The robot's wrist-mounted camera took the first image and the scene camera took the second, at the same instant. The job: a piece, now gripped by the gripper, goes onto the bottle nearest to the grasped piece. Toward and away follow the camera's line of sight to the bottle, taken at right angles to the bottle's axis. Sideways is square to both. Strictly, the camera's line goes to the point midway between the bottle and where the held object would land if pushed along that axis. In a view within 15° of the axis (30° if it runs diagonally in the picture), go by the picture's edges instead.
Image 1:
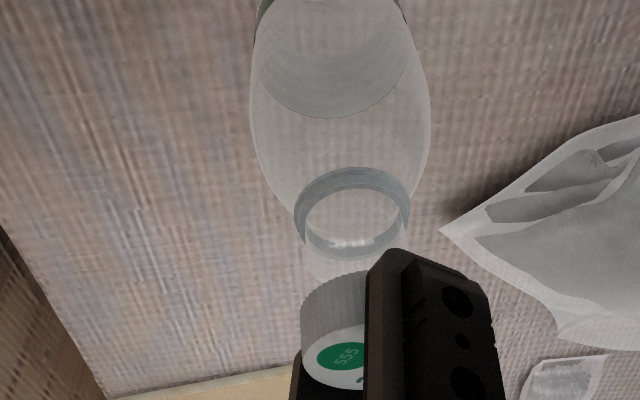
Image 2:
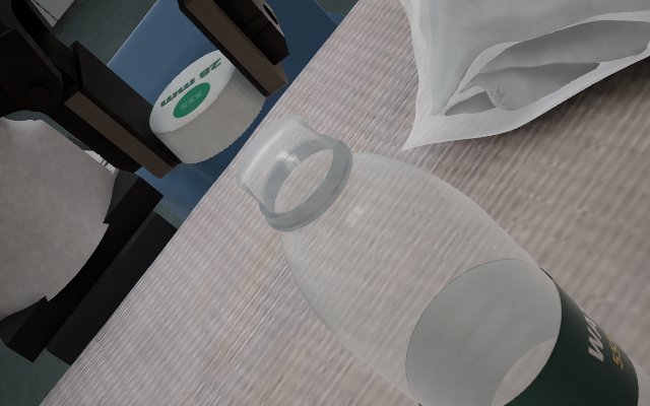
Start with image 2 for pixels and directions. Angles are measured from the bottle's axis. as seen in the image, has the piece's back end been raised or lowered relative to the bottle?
it's been raised.
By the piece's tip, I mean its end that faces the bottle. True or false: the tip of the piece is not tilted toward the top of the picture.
True
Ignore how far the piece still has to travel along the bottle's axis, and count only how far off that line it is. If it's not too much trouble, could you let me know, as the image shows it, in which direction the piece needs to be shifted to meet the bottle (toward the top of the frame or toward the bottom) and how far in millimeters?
Toward the top of the frame, 2.5 mm
